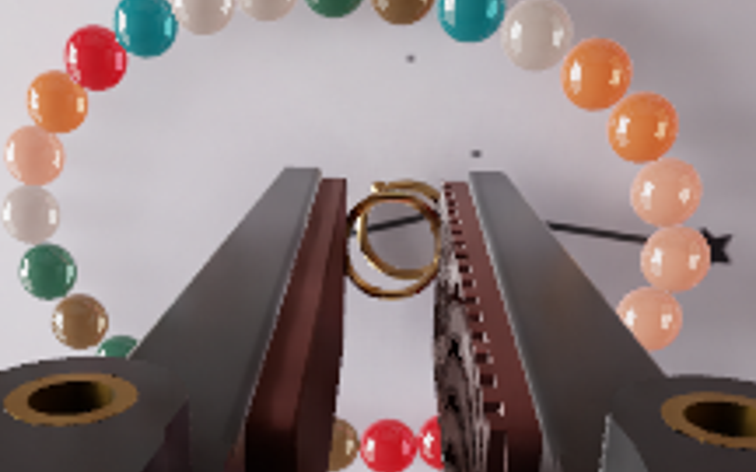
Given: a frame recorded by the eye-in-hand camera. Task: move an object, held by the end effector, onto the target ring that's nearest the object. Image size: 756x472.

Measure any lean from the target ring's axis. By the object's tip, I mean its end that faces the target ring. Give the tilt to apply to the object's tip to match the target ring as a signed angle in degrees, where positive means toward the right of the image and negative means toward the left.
+10°
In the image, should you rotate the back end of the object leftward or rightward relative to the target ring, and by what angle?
Leftward, 10°
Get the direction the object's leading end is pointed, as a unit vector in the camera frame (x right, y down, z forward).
[0.04, -0.23, 0.97]
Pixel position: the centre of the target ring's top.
(402, 229)
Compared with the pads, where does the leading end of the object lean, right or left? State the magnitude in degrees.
Can't tell exactly from this view: somewhere between 23 degrees left and 17 degrees right. A closer look or another angle would help.
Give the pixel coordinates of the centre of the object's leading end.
(394, 244)
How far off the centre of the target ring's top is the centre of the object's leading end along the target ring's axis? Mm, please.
6.8 mm
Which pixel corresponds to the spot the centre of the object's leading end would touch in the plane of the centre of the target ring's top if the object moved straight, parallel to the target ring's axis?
(404, 230)
